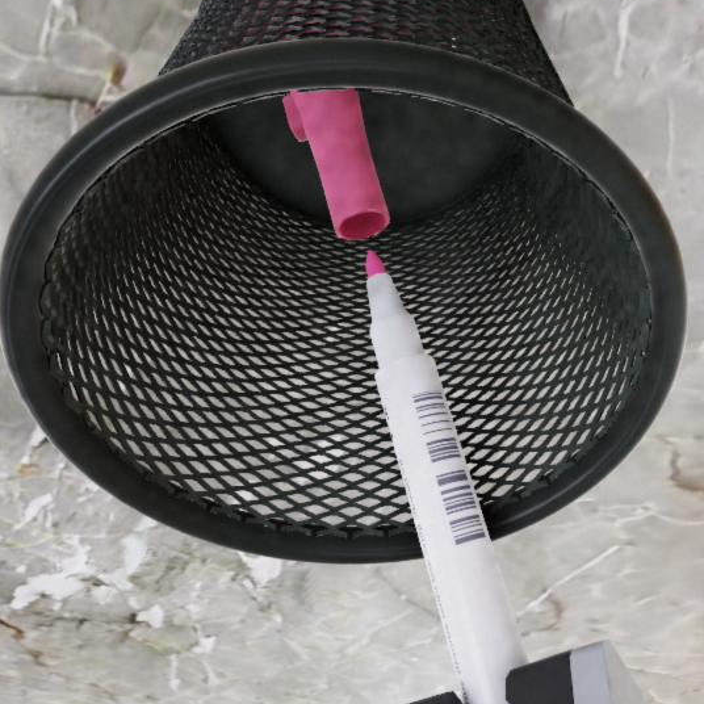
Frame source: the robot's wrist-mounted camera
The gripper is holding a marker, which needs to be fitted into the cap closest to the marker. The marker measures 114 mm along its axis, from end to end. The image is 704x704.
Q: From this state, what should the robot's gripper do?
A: Shift the marker 1.6 mm toward the viewer. Then push it straight in.

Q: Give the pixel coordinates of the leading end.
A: [370, 250]

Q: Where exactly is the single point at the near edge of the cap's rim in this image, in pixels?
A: [359, 213]

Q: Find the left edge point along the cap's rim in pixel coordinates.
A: [339, 232]

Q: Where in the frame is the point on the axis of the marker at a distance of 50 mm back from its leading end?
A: [447, 514]

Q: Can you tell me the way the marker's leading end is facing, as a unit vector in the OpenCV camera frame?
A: [-0.30, -0.85, 0.43]

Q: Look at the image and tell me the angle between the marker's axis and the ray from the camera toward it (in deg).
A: 62°

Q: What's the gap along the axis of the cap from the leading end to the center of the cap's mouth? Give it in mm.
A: 4.9 mm

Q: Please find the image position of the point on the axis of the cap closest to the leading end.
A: [369, 247]

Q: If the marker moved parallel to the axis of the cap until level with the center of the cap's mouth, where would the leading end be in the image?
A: [363, 229]

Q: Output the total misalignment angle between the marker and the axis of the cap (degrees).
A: 0°
